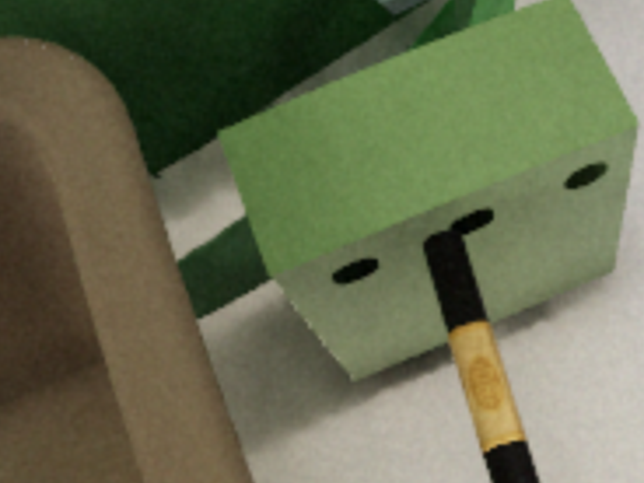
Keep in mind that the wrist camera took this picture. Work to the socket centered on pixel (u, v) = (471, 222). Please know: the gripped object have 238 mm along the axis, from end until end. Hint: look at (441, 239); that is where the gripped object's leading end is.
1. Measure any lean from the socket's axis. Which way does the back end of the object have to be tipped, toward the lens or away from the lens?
Away from the lens
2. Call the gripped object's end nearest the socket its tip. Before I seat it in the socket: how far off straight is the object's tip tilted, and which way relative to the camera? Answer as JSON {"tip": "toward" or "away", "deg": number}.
{"tip": "away", "deg": 8}
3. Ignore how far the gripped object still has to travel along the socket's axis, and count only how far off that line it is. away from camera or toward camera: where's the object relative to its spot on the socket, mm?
toward camera, 9.0 mm
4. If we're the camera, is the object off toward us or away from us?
toward us
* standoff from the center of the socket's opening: 4.1 mm
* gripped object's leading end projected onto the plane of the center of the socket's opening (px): (432, 217)
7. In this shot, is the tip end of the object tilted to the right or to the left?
It's tilted to the right.
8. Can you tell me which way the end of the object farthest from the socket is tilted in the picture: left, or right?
Left
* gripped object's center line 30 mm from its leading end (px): (492, 407)
